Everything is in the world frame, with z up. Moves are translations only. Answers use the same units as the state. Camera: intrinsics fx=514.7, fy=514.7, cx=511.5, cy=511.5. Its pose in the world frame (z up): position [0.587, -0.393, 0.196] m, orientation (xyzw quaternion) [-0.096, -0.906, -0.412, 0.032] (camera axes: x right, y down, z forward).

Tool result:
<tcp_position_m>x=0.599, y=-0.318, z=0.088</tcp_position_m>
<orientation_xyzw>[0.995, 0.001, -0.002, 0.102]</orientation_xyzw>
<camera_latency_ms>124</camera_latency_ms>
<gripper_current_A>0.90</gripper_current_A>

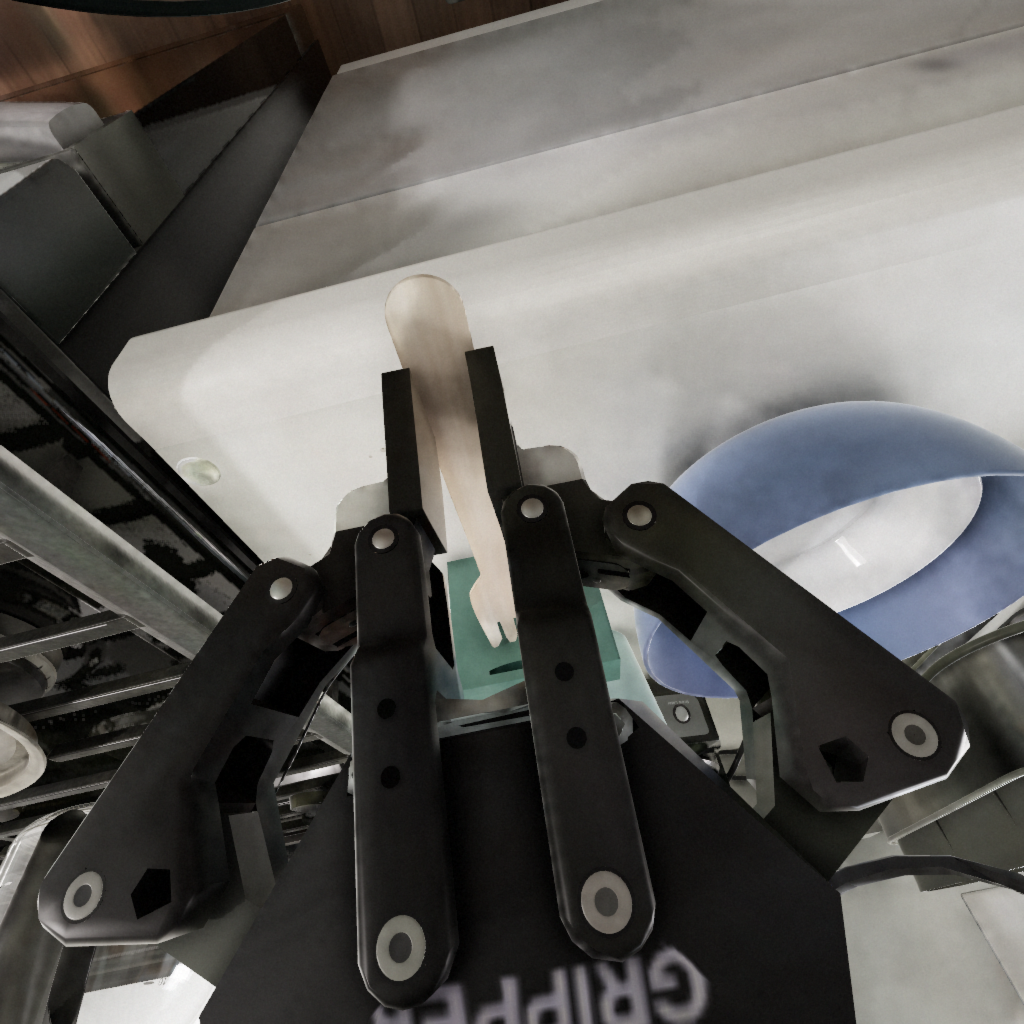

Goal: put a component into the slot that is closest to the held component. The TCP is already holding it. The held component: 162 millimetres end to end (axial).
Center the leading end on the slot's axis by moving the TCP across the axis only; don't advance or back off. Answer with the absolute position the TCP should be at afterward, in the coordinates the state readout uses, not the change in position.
x=0.601, y=-0.318, z=0.098
